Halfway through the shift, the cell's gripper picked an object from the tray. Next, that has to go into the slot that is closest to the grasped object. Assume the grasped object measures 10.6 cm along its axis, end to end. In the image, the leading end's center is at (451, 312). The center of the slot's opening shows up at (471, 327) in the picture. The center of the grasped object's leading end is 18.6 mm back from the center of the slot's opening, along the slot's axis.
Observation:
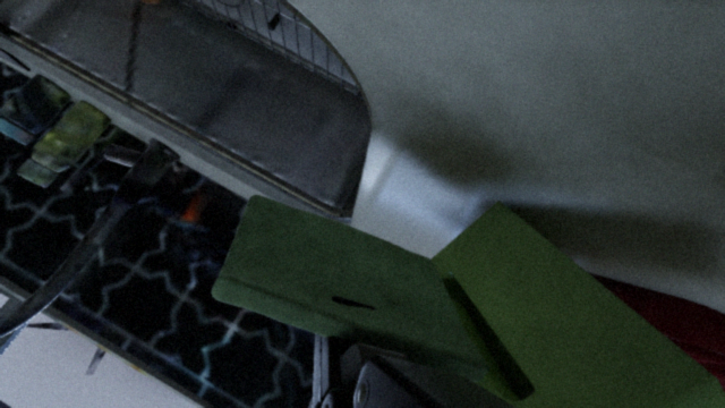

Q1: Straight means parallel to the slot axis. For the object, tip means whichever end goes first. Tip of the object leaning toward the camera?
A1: Yes
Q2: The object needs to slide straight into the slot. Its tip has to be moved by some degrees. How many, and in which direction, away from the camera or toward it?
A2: 15 degrees, away from the camera.
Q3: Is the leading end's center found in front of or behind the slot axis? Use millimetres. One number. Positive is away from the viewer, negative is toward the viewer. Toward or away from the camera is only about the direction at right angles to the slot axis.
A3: 0
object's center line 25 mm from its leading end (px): (406, 297)
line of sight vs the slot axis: 35°
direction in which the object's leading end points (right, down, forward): [0.89, 0.36, 0.26]
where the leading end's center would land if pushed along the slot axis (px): (471, 327)
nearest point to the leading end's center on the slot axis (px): (451, 312)
